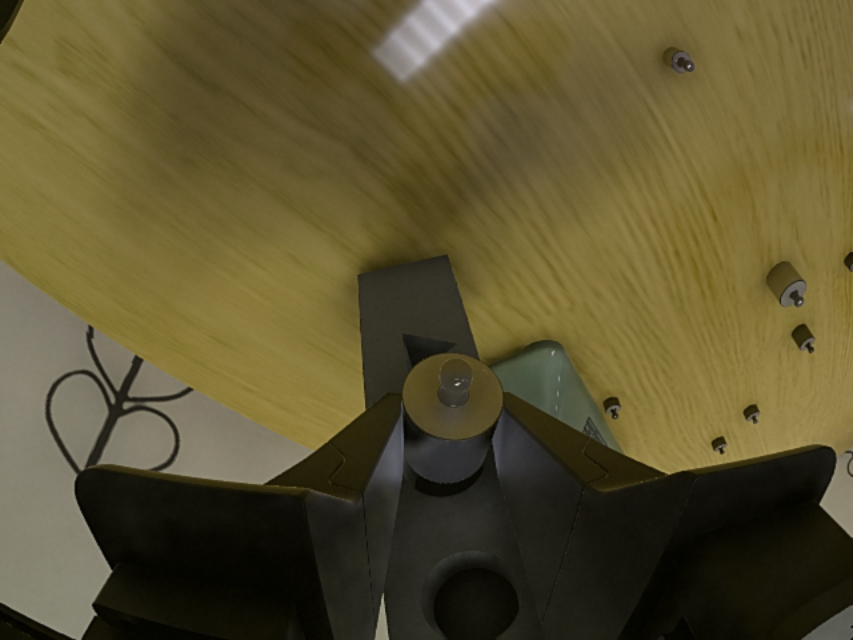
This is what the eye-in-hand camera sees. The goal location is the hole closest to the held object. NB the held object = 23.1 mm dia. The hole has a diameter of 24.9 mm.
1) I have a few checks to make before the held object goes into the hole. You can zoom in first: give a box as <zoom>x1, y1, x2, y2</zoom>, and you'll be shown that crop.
<zoom>290, 300, 540, 550</zoom>
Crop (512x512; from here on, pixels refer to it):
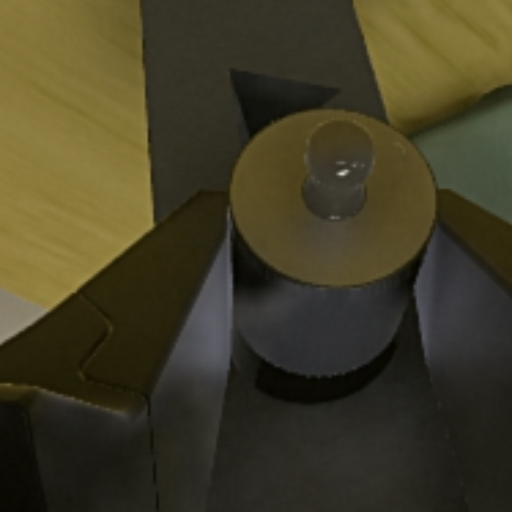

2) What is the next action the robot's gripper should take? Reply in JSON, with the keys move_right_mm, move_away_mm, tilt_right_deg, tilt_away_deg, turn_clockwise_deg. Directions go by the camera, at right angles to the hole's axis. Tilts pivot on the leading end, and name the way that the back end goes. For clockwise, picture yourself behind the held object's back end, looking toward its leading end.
{"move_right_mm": -1.5, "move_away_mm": 0.3, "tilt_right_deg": -10, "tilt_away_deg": 6, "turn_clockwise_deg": 0}

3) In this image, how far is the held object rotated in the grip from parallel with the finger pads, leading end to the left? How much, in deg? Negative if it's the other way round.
0.0

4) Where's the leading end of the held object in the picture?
(317, 295)

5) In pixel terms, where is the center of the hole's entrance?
(313, 322)

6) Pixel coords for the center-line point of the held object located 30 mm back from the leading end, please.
(336, 177)

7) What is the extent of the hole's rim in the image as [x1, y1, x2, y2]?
[226, 247, 402, 404]

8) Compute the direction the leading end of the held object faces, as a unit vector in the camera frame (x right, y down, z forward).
[-0.03, 0.65, 0.76]

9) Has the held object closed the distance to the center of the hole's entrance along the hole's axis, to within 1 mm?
No

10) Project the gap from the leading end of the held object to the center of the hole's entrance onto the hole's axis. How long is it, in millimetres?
8 mm

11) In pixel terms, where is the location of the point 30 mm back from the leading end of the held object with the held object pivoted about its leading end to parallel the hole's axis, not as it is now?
(281, 163)

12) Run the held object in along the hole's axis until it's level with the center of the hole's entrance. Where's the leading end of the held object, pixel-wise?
(324, 321)
